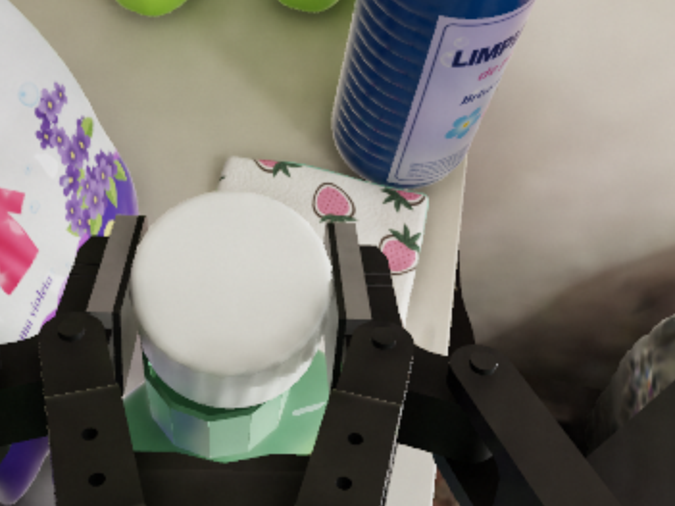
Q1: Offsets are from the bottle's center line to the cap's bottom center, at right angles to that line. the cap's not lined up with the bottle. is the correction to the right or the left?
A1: to the left
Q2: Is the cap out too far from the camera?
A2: Yes
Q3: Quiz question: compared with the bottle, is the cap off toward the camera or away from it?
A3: Away from it
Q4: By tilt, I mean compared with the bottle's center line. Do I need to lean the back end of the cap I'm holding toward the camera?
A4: No.
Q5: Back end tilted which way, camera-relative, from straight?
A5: Toward the camera.
